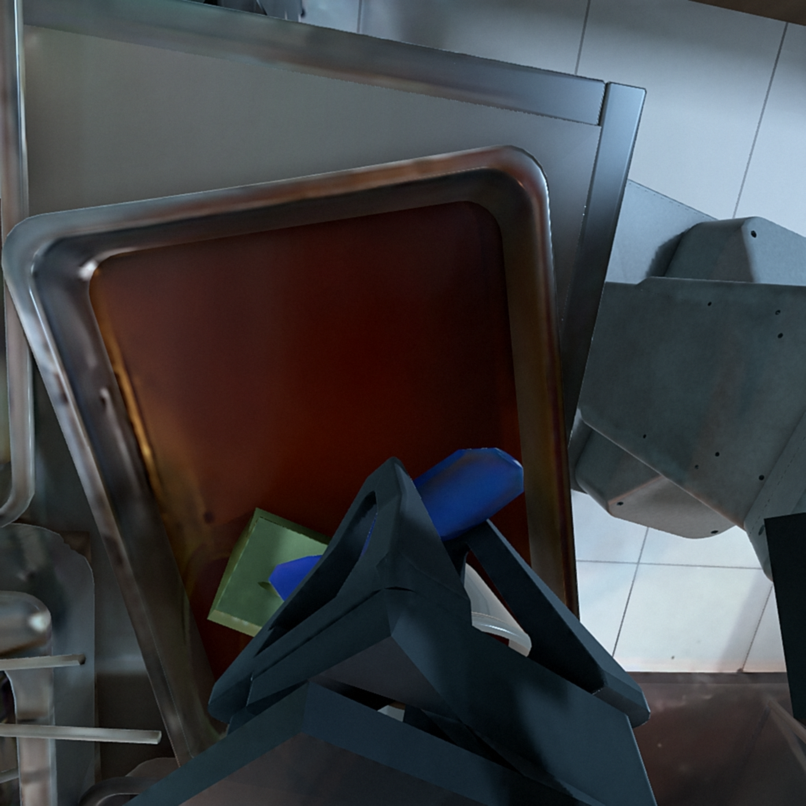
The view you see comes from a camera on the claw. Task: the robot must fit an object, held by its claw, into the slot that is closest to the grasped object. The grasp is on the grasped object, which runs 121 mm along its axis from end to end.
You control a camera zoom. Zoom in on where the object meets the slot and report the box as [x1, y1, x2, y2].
[130, 360, 550, 780]
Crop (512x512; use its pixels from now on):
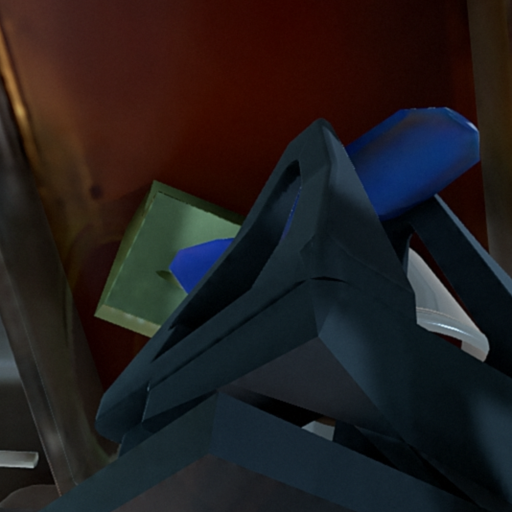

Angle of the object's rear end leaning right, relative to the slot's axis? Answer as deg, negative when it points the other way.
19

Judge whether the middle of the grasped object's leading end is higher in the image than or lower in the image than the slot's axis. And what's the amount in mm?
4.6 mm lower

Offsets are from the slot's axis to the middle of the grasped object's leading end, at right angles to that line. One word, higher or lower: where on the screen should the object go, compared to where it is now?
higher

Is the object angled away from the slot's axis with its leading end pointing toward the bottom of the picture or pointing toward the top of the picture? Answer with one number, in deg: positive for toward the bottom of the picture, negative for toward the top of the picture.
12

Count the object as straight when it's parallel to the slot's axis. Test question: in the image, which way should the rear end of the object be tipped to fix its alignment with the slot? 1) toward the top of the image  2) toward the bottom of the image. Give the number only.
2

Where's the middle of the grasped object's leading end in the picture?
[193, 291]

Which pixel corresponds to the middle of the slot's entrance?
[199, 287]

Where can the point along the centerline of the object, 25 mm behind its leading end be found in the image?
[233, 267]

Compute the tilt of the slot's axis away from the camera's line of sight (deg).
13

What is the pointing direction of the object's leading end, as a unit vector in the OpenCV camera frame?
[-0.65, 0.53, 0.55]

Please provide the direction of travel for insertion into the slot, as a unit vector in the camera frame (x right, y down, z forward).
[-0.38, 0.43, 0.82]

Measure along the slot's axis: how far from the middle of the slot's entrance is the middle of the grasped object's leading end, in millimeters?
Hard to tell from nearly end-on: about 12 to 39 mm. A side view would help.

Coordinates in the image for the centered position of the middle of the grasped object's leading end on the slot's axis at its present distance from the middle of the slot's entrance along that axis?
[213, 278]

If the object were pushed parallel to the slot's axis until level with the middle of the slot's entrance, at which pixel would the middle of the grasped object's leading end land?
[180, 299]
